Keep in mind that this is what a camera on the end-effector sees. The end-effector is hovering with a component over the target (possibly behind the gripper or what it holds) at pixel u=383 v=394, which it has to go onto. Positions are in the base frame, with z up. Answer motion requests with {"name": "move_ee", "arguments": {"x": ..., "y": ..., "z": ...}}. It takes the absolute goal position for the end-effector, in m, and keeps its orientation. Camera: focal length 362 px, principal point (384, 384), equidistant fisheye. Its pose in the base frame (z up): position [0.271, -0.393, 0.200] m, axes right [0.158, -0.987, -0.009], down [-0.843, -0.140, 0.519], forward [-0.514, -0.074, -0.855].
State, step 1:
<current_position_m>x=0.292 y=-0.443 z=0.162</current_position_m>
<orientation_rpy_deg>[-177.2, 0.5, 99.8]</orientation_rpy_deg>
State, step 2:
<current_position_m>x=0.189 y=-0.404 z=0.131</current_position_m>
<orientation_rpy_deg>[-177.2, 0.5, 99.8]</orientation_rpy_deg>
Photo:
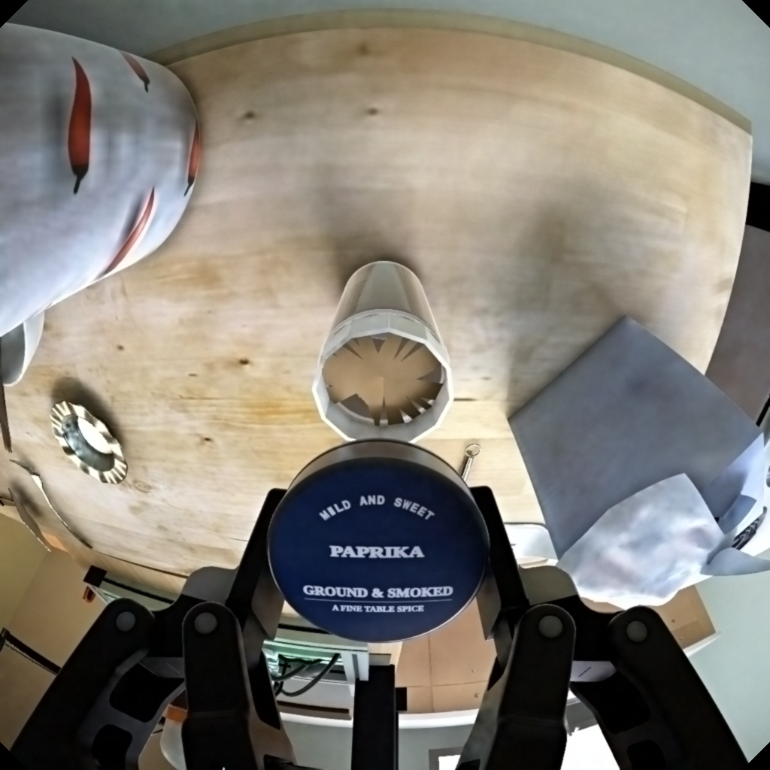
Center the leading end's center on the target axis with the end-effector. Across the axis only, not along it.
{"name": "move_ee", "arguments": {"x": 0.205, "y": -0.402, "z": 0.131}}
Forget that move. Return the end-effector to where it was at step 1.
{"name": "move_ee", "arguments": {"x": 0.292, "y": -0.443, "z": 0.162}}
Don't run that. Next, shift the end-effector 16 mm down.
{"name": "move_ee", "arguments": {"x": 0.189, "y": -0.404, "z": 0.115}}
